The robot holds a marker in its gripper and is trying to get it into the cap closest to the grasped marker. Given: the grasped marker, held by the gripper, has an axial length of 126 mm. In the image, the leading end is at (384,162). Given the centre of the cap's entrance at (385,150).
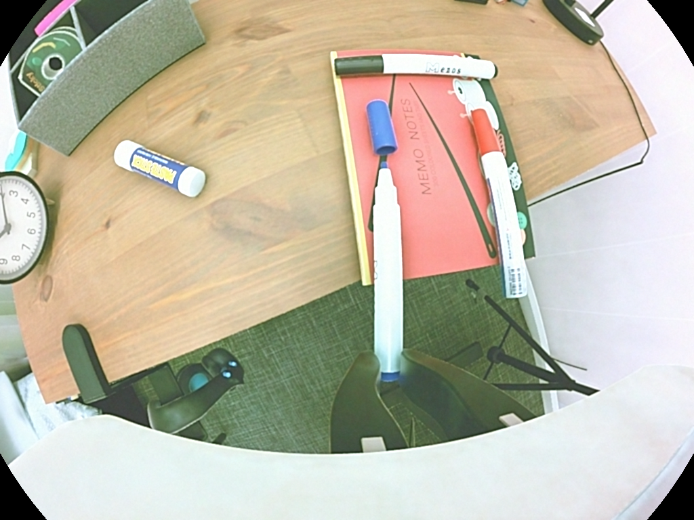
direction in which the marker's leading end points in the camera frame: [0.00, -0.99, 0.16]

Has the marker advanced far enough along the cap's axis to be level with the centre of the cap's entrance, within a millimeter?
no
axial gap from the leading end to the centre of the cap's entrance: 0.0074 m
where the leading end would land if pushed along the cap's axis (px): (382,152)

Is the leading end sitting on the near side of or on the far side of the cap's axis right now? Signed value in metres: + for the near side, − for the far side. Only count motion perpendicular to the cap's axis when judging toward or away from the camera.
-0.0017

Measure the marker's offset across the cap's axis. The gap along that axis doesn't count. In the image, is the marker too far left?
Yes

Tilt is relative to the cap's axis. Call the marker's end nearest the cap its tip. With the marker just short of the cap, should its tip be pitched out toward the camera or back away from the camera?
Out toward the camera

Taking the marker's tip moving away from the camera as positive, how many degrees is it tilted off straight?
7°
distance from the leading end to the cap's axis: 0.0029 m
